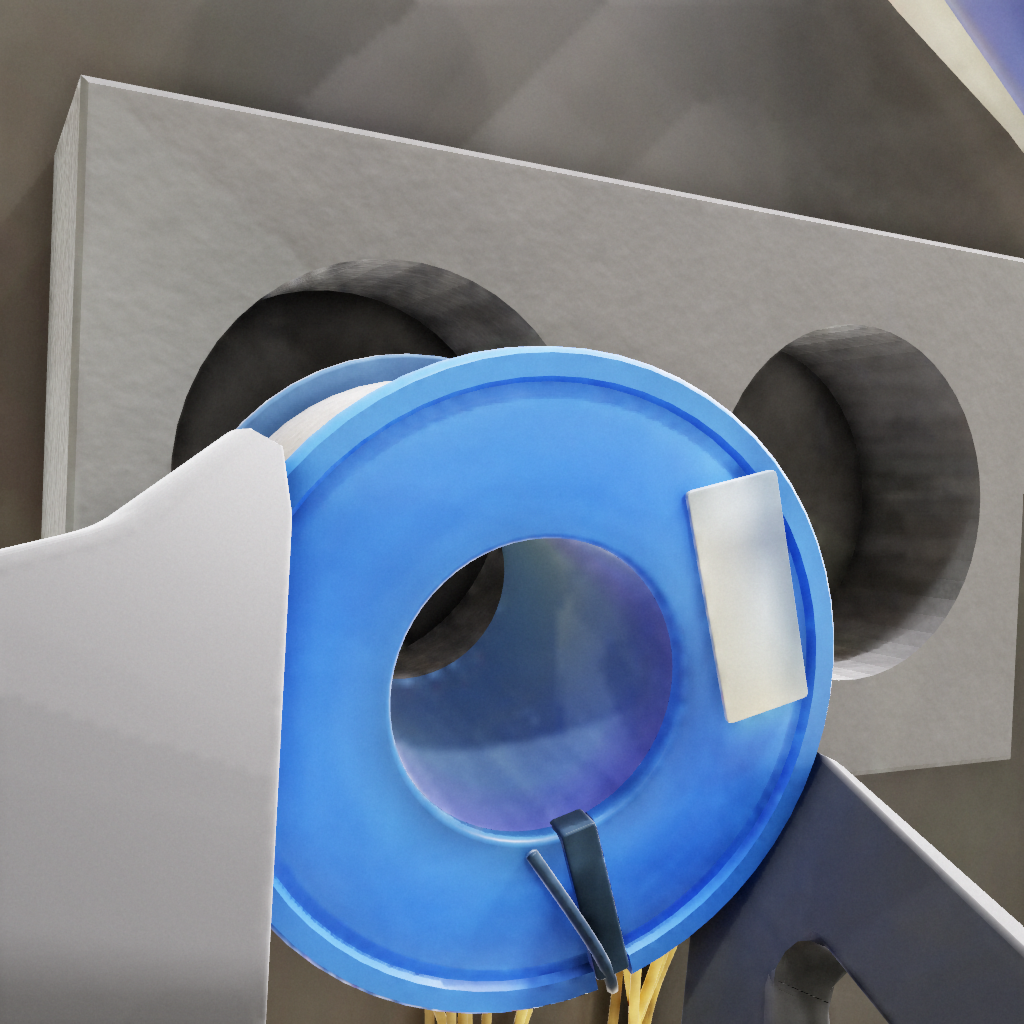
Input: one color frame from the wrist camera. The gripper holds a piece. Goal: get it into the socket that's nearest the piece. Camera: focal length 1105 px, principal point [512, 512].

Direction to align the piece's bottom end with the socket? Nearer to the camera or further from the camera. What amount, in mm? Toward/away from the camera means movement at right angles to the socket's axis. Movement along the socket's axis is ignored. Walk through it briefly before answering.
Leading end at [405, 577], socket at [399, 483]
Gap along the axis ≈ 12.1 mm
Pushed straight in, it lands at [367, 568]
Its miss has a component of 21.1 px nearer to the camera
Scale that way ≈ 8.07 px/mm
Offset = 21.1 / 8.07 = 2.6 mm
=> further, 2.6 mm

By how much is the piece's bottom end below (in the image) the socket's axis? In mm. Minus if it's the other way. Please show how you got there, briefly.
Leading end at [405, 577], socket at [399, 483]
Gap along the axis ≈ 12.1 mm
Pushed straight in, it lands at [367, 568]
Its miss has a component of 88.5 px toward the bottom of the picture
Scale that way ≈ 8.56 px/mm
Offset = 88.5 / 8.56 = 10.3 mm
=> 10.3

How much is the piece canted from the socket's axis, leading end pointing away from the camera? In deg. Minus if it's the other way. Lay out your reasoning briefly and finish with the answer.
Leading end at [405, 577]
30 mm back along its center line: [494, 651]
If it were straight, that would be at [538, 608]
The difference has a component of 36.2 px nearer to the camera
At about 10.81 px/mm, that's 36.2 / 10.81 = 3.3 mm
Its tail end leans asin(3.3 / 30) = 6° that way, so its leading end points further from the camera
=> 6

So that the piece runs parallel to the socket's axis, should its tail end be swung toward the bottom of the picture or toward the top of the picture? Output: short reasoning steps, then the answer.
Leading end at [405, 577]
30 mm back along its center line: [494, 651]
If it were straight, that would be at [538, 608]
The difference has a component of 46.8 px toward the bottom of the picture
At about 12.26 px/mm, that's 46.8 / 12.26 = 3.8 mm
Its tail end leans asin(3.8 / 30) = 7° that way, so its leading end points toward the top of the picture
=> up
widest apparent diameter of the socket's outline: 446 px
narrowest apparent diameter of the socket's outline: 417 px
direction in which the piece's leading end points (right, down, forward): [-0.33, -0.15, 0.93]
